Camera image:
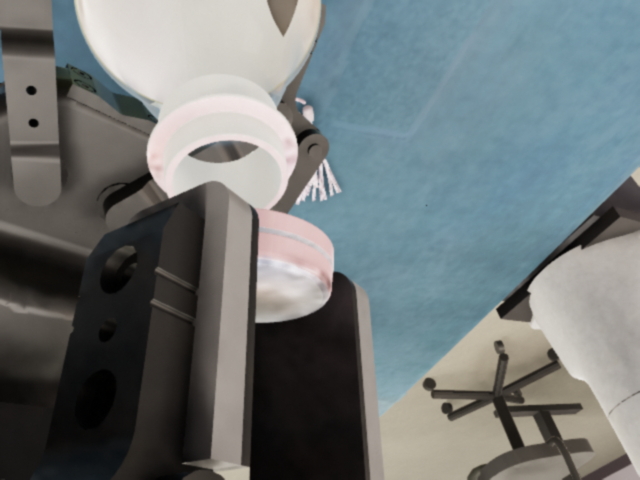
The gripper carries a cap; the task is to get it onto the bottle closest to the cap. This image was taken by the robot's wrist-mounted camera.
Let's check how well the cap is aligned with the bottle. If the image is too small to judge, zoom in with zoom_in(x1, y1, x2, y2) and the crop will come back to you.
zoom_in(80, 40, 400, 360)
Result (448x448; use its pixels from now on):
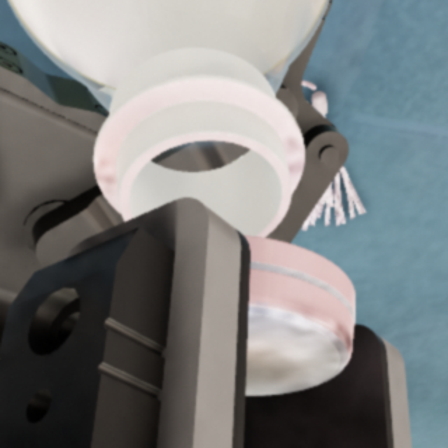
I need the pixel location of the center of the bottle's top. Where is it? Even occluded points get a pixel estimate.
(207, 200)
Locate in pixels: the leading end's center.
(241, 294)
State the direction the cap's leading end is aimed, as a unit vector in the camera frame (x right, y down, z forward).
[0.02, -0.87, 0.49]
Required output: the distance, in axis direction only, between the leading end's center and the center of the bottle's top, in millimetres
21.3 mm
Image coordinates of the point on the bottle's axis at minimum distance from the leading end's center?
(224, 316)
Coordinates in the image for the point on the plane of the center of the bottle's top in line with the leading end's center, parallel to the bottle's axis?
(222, 178)
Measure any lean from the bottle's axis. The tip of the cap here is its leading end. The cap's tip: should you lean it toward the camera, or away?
away
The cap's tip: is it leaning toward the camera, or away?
toward
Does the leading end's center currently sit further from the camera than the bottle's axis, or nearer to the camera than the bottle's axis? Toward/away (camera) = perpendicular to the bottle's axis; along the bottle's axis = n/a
Nearer
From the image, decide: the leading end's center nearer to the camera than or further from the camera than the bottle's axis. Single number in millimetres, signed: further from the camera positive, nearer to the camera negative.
-3.8
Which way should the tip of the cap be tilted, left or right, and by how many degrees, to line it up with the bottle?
Left, 12 degrees
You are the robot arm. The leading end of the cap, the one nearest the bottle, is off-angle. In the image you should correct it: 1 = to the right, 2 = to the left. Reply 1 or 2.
2
